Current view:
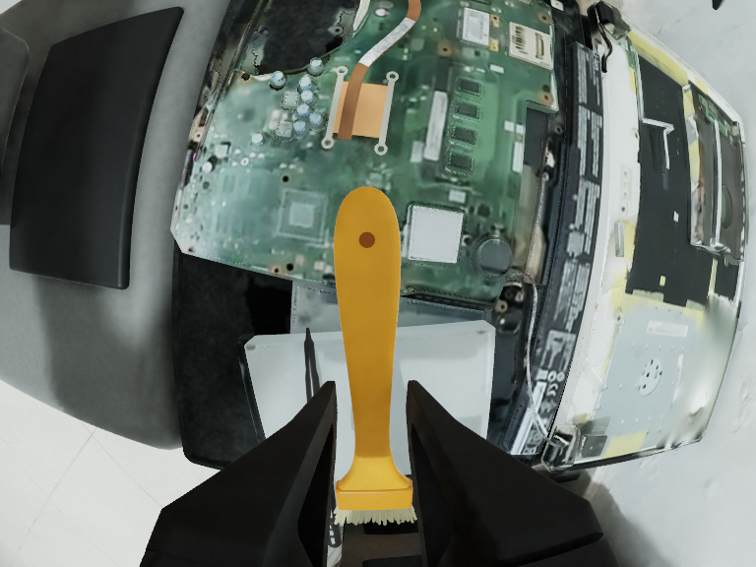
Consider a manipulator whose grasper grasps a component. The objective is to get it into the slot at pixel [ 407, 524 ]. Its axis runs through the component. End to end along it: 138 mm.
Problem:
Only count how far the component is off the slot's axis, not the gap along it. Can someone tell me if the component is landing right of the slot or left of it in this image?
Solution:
It's landing left of it.

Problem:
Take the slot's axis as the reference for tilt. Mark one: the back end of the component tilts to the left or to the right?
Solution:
right

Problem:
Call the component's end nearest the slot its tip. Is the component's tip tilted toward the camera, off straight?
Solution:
No.

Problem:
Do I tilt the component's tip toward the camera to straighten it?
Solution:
Yes.

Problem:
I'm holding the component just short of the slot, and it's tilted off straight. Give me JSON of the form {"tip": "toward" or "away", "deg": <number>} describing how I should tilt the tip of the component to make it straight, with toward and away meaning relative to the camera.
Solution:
{"tip": "toward", "deg": 7}

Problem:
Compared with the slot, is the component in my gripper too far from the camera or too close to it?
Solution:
It's too far from the camera.

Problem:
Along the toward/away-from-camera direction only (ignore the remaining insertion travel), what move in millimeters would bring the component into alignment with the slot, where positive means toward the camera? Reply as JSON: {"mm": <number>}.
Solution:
{"mm": 1}

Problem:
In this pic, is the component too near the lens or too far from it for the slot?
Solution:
Too far
